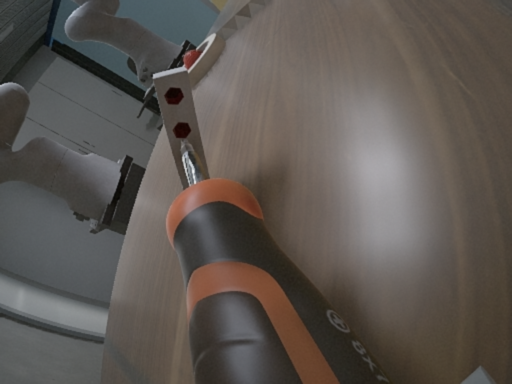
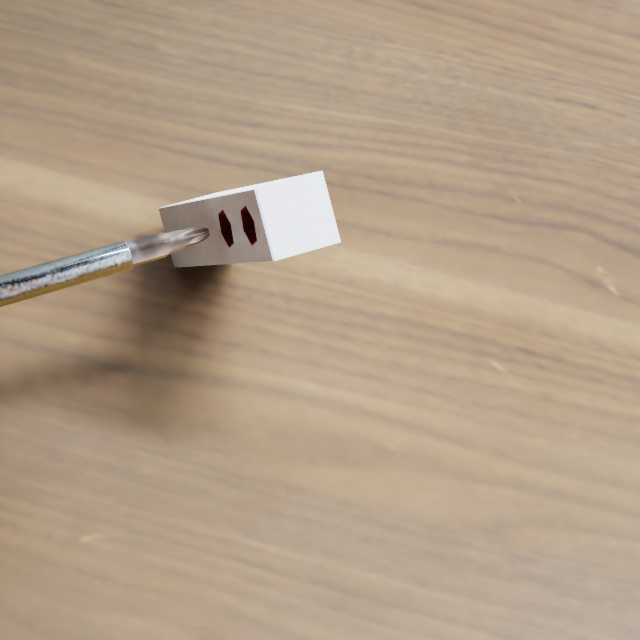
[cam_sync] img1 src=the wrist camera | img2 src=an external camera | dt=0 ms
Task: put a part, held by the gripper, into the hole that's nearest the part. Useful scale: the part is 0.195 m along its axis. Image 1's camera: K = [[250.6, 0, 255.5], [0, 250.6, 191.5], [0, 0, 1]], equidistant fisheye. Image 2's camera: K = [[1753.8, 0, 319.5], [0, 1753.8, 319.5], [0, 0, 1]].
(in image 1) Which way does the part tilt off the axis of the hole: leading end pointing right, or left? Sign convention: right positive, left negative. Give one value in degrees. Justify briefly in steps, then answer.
Leading end at (184,140)
50 mm back along its center line: (199,183)
If it were straight, that would be at (198,185)
The difference has a component of 1.3 px right
At about 2.36 px/mm, that's 1.3 / 2.36 = 0.6 mm
Its rear end leans asin(0.6 / 50) = 1° that way, so its leading end points left
Answer: -1

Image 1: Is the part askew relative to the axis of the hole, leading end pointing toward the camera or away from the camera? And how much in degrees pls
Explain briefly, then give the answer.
Leading end at (184,140)
50 mm back along its center line: (199,183)
If it were straight, that would be at (198,185)
The difference has a component of 2.2 px toward the camera
At about 1.97 px/mm, that's 2.2 / 1.97 = 1.1 mm
Its rear end leans asin(1.1 / 50) = 1° that way, so its leading end points away from the camera
Answer: away, 1 deg

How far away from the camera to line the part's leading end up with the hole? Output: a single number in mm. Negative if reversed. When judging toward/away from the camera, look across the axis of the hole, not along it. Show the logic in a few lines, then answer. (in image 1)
Image 1: leading end at (184,140), hole at (182,130)
Image 2: leading end at (208,231), hole at (226,228)
Let g be the gap along the axis, d the offset away from image 1's camera, and s the offset to the right in image 1
s ≈ -0.7 mm
In image 1 it looks 6.4 mm out along the axis: 0.36 g + 0.93 d + 0.01 s = 6.4
In image 2 it looks 5.1 mm out along the axis: 0.96 g + 0.28 d - 0.01 s = 5.1
Solving: g = 3.7 mm, d = 5.5 mm
Answer: -5.5
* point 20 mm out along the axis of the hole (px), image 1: (186,143)
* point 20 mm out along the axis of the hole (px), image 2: (159,247)
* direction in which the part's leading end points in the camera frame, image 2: [0.90, -0.28, 0.34]
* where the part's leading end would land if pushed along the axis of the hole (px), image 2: (220,228)
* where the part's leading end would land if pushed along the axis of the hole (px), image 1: (183,138)
